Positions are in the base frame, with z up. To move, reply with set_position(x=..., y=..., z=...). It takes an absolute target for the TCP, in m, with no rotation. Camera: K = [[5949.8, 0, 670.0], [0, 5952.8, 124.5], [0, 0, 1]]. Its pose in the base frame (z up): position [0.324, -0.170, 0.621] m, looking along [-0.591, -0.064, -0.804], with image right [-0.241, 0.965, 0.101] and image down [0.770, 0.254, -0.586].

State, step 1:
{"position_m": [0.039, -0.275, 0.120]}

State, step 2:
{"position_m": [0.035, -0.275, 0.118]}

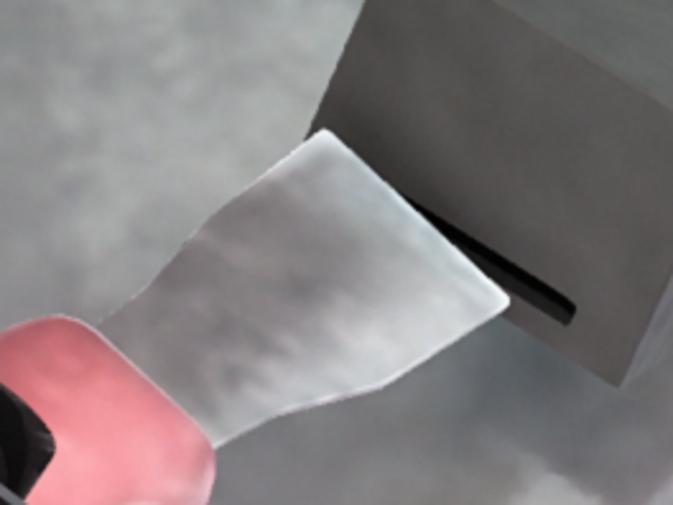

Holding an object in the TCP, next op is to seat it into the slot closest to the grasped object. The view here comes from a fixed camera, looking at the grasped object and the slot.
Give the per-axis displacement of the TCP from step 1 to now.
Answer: [-0.004, 0.000, -0.002]
